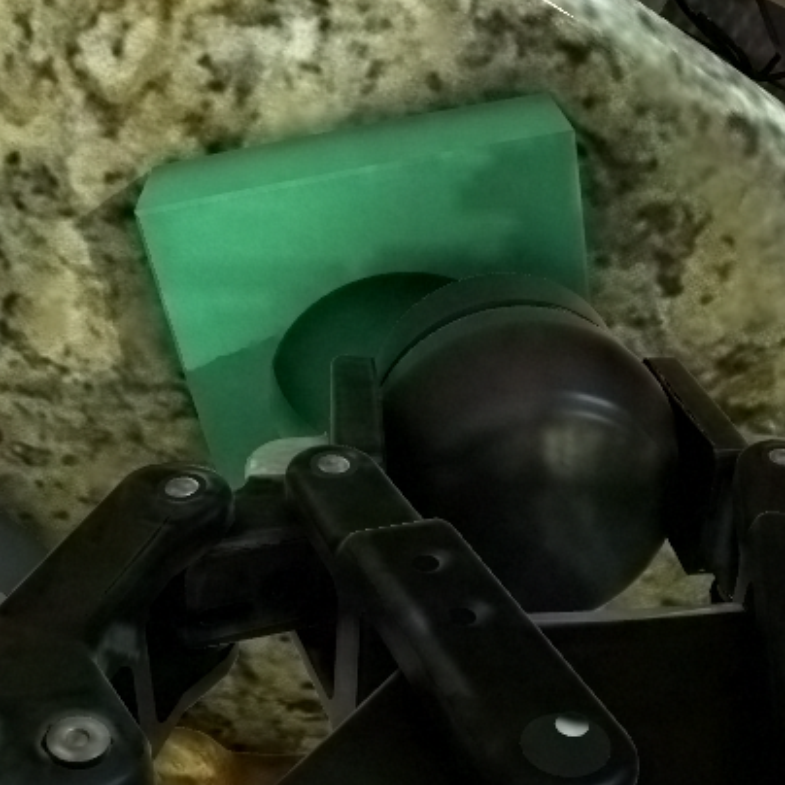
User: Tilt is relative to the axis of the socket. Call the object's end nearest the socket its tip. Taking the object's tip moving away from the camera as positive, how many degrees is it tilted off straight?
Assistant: 5°
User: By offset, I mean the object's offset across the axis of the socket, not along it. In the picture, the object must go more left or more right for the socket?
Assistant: More left
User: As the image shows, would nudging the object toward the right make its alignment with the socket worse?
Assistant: Yes
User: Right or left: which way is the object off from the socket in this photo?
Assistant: It's off to the right.
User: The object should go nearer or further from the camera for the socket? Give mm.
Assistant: Further, 5 mm.
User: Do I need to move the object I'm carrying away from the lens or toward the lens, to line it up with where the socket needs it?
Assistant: I need to move it away from the lens.
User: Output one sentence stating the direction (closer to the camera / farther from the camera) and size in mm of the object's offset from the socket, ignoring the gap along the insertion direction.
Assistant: The object is 5 mm closer to the camera.
